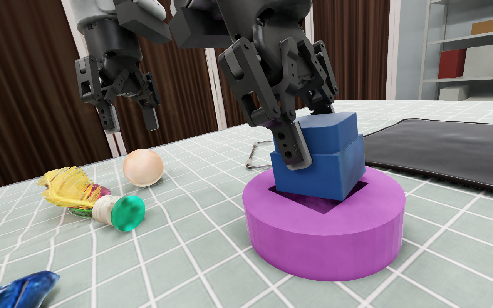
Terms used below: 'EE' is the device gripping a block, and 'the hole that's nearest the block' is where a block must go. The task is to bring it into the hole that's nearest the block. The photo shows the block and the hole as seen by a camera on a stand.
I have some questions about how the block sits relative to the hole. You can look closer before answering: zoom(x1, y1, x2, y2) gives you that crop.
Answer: zoom(250, 70, 430, 250)
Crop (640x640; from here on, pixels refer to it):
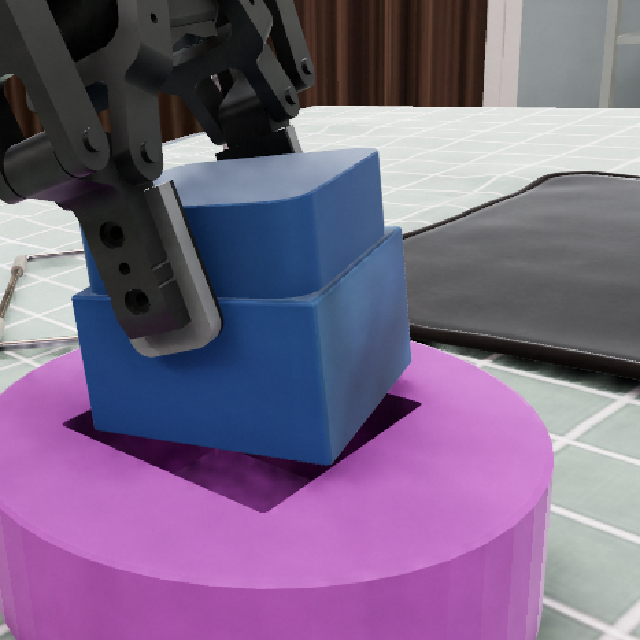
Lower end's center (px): (253, 395)
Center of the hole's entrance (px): (235, 414)
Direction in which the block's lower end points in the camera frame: [0.20, 0.95, 0.25]
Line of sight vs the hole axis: 63 deg
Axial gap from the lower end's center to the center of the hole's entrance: 3 mm
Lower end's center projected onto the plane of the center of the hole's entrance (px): (254, 406)
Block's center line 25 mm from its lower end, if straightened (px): (249, 309)
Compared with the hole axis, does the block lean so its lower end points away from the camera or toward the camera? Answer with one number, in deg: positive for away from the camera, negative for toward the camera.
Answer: -2
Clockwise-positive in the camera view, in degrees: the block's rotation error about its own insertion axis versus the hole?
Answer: -13°
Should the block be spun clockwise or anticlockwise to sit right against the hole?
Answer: clockwise
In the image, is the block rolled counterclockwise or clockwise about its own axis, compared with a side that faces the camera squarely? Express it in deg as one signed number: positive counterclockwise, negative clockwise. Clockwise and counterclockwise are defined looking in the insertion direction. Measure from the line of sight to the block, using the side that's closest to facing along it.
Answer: -26
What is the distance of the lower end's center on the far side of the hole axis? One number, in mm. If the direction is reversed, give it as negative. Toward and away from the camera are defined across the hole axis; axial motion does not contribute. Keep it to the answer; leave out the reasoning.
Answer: 5
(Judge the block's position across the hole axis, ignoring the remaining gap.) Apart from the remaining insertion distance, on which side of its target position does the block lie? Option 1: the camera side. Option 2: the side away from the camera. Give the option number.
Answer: 2
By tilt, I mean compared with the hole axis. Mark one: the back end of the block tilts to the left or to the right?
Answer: left
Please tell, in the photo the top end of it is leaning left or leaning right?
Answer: left
